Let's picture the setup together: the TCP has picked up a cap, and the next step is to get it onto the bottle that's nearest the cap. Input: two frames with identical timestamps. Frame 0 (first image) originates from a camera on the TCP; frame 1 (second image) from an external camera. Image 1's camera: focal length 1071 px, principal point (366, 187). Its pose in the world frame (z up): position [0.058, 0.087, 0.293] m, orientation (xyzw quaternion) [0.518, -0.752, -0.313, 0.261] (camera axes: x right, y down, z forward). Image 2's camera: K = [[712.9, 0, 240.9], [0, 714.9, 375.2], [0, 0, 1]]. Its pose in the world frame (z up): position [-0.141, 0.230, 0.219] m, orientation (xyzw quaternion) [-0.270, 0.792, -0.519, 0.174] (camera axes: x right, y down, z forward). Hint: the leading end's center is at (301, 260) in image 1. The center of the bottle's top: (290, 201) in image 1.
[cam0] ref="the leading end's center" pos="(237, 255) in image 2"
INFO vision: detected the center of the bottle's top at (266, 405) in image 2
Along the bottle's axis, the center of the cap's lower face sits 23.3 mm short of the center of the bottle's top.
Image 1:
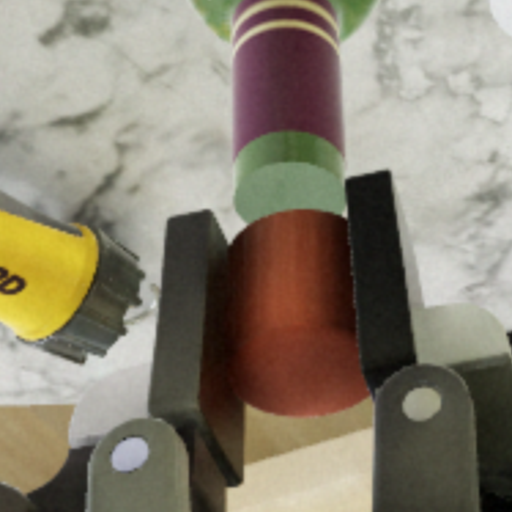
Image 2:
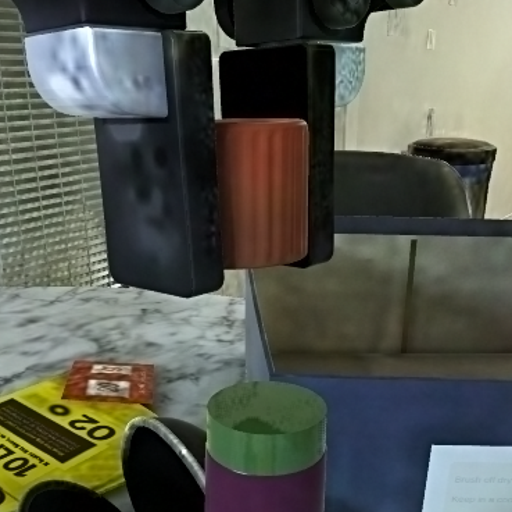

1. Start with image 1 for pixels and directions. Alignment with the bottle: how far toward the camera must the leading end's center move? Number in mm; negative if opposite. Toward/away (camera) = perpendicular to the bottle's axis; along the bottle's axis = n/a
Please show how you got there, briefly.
Image 1: leading end at (301, 260), bottle at (290, 201)
Image 2: leading end at (237, 255), bottle at (266, 405)
Let g be the gap along the axis, d the offset away from image 1's camera, and s the offset to the right in image 1
s ≈ 1.6 mm
In image 1 it looks 9.4 mm out along the axis: 0.75 g + 0.66 d = 9.4
In image 2 it looks 25.8 mm out along the axis: 0.9 g - 0.36 d + 0.25 s = 25.8
Solving: g = 23.3 mm, d = -12.3 mm
So: -12.3
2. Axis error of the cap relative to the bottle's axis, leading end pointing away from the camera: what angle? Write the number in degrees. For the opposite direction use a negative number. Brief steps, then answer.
If it were straight, the cap would be seen about 52° from end-on
It's seen about 48° from end-on
Its back end leans 52 - 48 = 4° toward the camera, so its leading end points away from the camera
So: 4
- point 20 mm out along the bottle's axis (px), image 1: (292, 290)
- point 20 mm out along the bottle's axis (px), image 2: (269, 293)
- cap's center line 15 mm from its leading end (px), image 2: (235, 164)
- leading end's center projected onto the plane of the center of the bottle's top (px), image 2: (237, 378)
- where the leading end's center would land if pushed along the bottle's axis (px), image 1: (298, 153)
